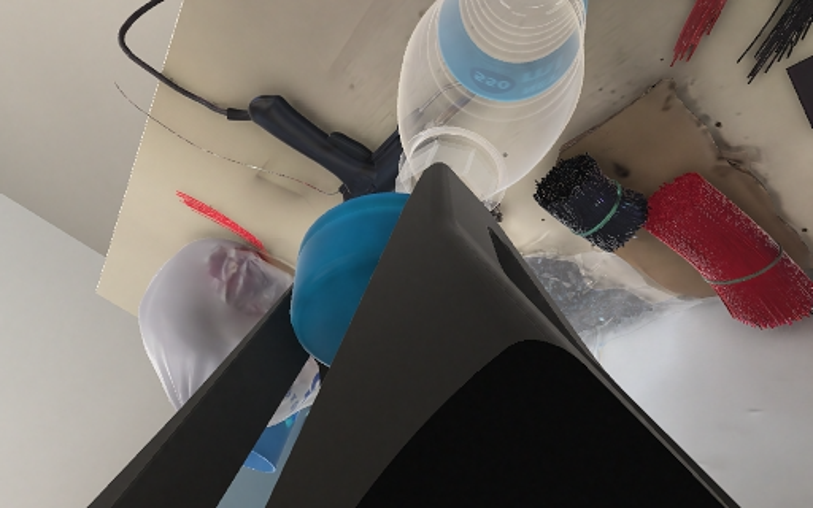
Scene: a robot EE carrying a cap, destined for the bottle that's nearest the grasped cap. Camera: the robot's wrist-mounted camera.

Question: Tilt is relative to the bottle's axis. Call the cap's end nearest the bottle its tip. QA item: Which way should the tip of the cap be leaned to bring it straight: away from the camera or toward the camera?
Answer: The tip should be leaned 10° toward the camera.

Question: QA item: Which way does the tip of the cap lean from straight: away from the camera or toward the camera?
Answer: The tip leans 10° away from the camera.

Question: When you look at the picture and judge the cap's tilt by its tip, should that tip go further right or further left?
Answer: The tip should go further right.

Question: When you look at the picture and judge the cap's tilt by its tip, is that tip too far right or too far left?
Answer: The tip is too far left.

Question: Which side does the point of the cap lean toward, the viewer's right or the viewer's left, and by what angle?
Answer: The viewer's left, 19°

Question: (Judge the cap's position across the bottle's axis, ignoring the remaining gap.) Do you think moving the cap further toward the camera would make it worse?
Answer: Yes

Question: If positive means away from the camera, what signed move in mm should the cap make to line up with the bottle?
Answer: +16.7 mm
